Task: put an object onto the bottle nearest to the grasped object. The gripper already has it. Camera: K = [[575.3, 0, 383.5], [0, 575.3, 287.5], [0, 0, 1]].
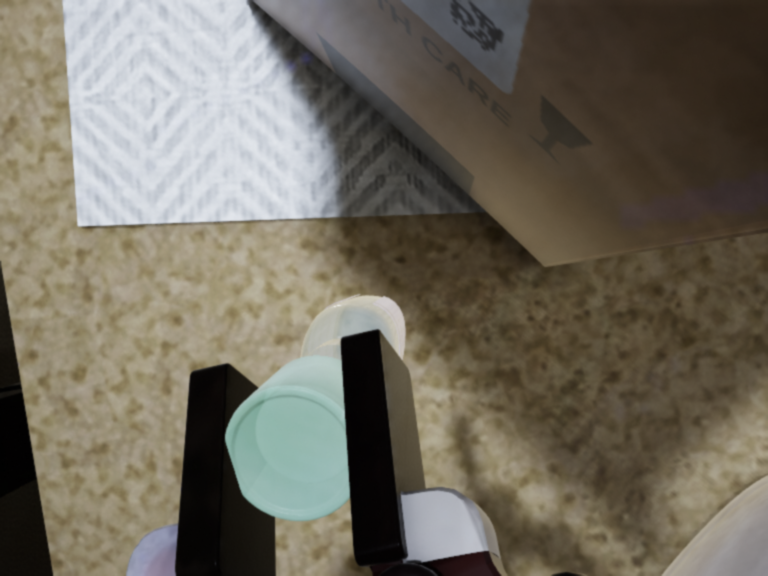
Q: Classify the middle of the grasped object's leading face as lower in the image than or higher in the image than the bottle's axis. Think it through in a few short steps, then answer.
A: Leading end at (320, 412), bottle at (333, 383)
Gap along the axis ≈ 22.9 mm
Pushed straight on, it lands at (337, 388)
Its miss has a component of 5.5 px down in the image
Scale that way ≈ 4.05 px/mm
Offset = 5.5 / 4.05 = 1.4 mm
So: lower
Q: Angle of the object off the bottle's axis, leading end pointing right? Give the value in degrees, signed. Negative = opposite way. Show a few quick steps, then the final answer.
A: Leading end at (320, 412)
20 mm back along its center line: (292, 454)
If it were straight, that would be at (299, 441)
The difference has a component of 6.7 px left
At about 5.76 px/mm, that's 6.7 / 5.76 = 1.2 mm
Its rear end leans asin(1.2 / 20) = 3° that way, so its leading end points right
So: 3
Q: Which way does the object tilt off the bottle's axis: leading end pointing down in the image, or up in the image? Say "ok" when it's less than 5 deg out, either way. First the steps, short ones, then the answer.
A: Leading end at (320, 412)
20 mm back along its center line: (292, 454)
If it were straight, that would be at (299, 441)
The difference has a component of 14.1 px down in the image
At about 5.78 px/mm, that's 14.1 / 5.78 = 2.4 mm
Its rear end leans asin(2.4 / 20) = 7° that way, so its leading end points up in the image
So: up
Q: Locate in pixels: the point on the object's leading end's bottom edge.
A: (322, 467)
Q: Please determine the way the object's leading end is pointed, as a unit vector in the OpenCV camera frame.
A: [0.13, -0.16, 0.98]
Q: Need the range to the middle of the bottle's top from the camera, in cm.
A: 14.4 cm
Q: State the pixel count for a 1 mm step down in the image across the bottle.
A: 4.1
